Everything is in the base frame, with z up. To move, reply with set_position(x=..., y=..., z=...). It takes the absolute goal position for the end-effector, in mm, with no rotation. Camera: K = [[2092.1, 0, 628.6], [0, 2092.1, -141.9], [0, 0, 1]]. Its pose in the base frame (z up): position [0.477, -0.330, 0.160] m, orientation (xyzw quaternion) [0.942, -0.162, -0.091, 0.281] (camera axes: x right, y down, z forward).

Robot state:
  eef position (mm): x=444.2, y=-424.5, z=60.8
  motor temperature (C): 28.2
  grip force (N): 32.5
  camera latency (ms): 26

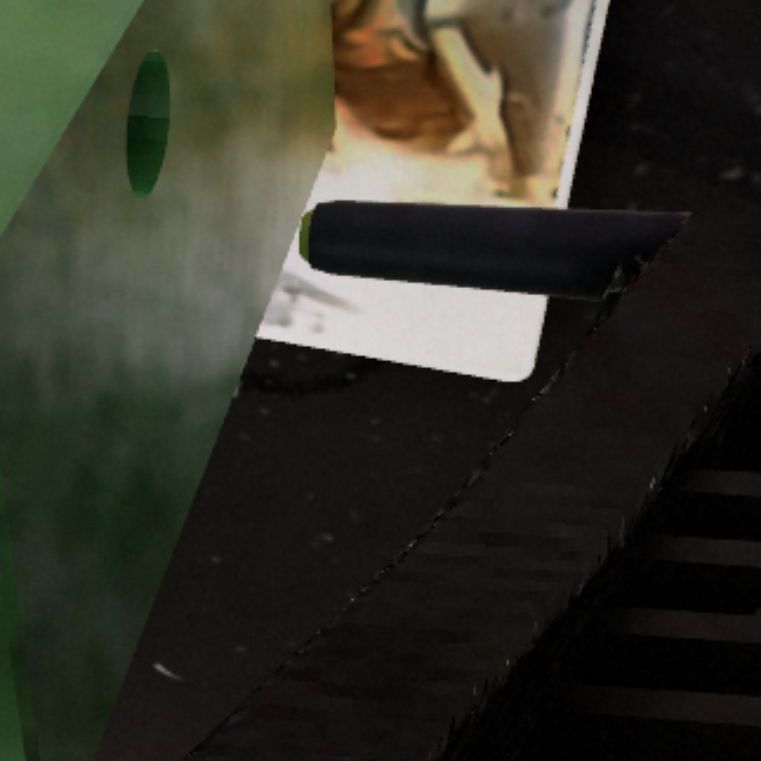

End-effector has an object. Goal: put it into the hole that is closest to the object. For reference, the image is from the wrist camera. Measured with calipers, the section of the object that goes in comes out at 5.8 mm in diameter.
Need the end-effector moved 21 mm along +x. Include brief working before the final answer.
Now at x=444.2, y=-424.5, z=60.8
Move by x=21.0, y=0.0, z=0.0
x: 444.2 + 21.0 = 465.2
y: -424.5 + 0.0 = -424.5
z: 60.8 + 0.0 = 60.8
Answer: set_position(x=465.2, y=-424.5, z=60.8)
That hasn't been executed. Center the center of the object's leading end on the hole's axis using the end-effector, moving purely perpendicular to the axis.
set_position(x=447.8, y=-415.3, z=61.7)
